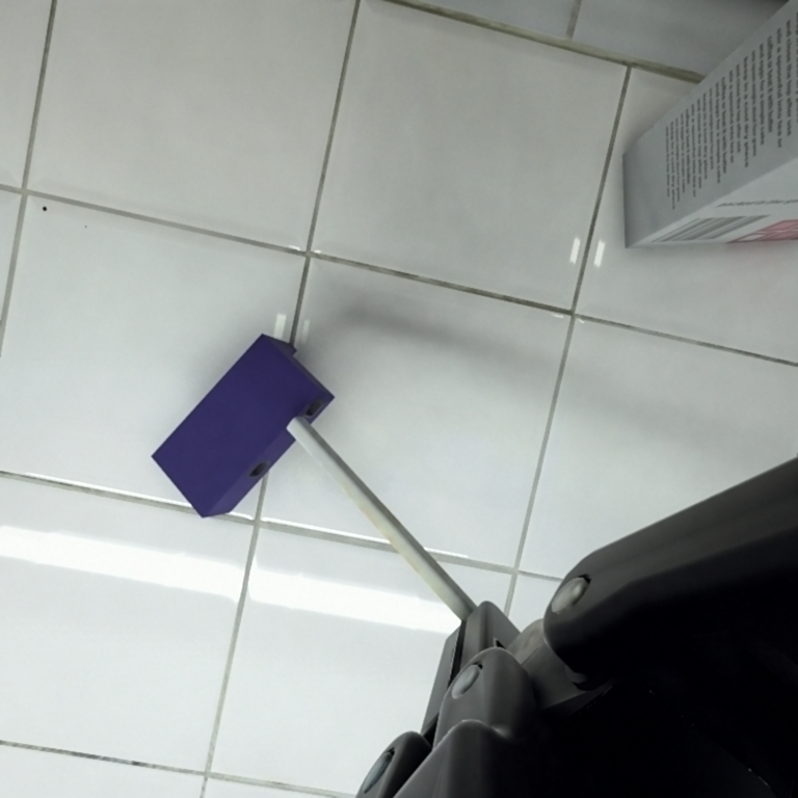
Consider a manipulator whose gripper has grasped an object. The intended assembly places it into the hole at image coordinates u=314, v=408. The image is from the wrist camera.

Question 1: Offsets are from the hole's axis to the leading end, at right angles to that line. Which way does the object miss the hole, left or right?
left
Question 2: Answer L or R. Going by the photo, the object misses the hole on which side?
L
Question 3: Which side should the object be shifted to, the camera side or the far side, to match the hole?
The far side, 8.8 mm.
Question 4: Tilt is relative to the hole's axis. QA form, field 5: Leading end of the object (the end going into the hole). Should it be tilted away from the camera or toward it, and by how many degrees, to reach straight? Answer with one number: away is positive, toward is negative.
-7°
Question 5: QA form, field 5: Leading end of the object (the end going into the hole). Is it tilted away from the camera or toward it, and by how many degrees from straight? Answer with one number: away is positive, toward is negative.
7°
